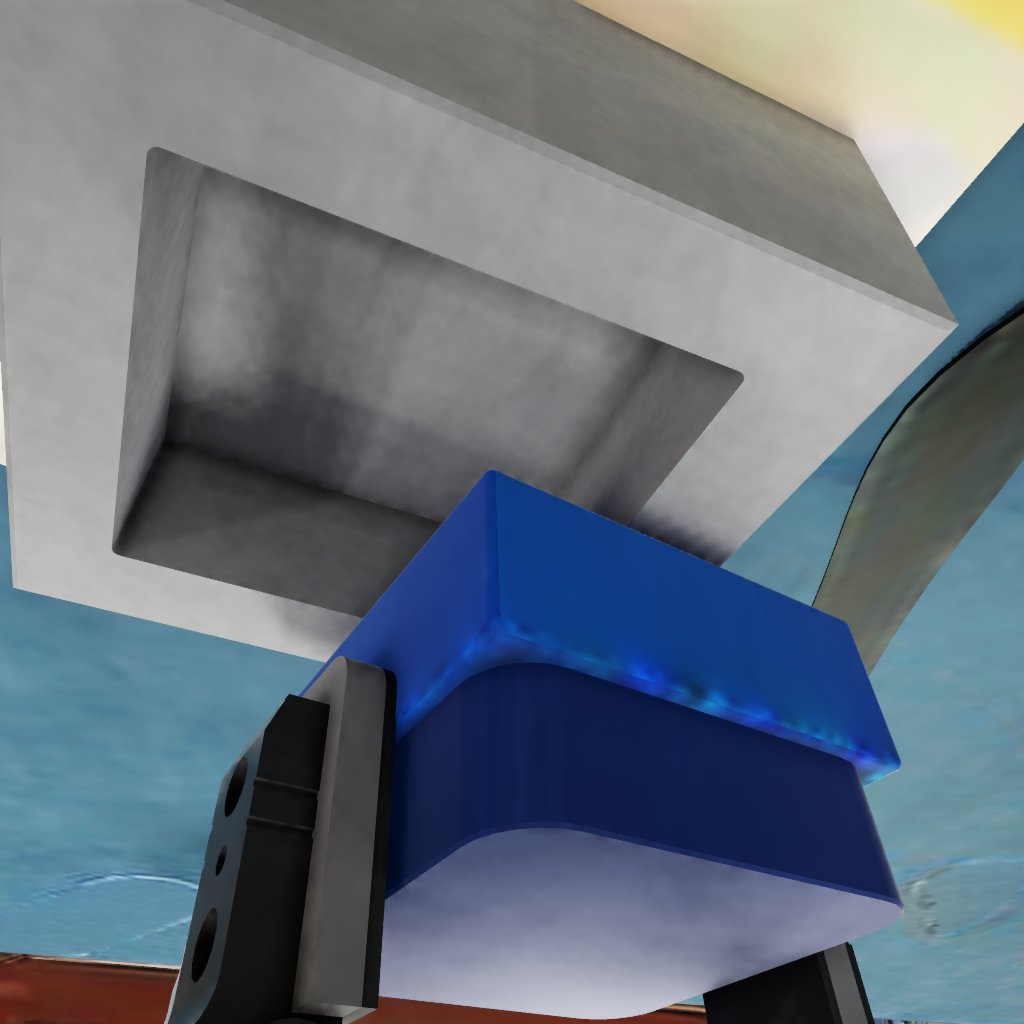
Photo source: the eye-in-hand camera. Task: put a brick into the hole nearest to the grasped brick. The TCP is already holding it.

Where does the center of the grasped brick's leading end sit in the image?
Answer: [555, 664]

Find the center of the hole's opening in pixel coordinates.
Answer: [388, 475]

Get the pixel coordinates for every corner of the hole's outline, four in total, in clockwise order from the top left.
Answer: [147, 142], [748, 374], [520, 658], [111, 553]

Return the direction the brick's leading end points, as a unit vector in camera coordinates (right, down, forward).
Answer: [-0.04, -0.73, 0.68]

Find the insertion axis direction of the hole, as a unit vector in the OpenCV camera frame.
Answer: [0.03, -0.74, 0.67]

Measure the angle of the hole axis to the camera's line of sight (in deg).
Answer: 46 degrees

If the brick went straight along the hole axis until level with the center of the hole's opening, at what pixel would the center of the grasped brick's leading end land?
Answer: [555, 633]

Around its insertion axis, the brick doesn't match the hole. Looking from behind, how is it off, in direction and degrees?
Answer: Clockwise by 10°

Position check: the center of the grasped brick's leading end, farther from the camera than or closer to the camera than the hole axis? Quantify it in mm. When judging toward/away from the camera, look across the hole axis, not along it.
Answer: farther, 33.5 mm

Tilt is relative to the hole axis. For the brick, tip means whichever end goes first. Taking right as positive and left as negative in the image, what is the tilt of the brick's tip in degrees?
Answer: -4°

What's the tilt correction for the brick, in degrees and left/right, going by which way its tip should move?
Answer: 4° right

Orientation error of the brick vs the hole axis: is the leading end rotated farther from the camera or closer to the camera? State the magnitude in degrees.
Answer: farther, 1 degree

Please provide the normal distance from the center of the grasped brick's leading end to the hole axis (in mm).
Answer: 42.2 mm
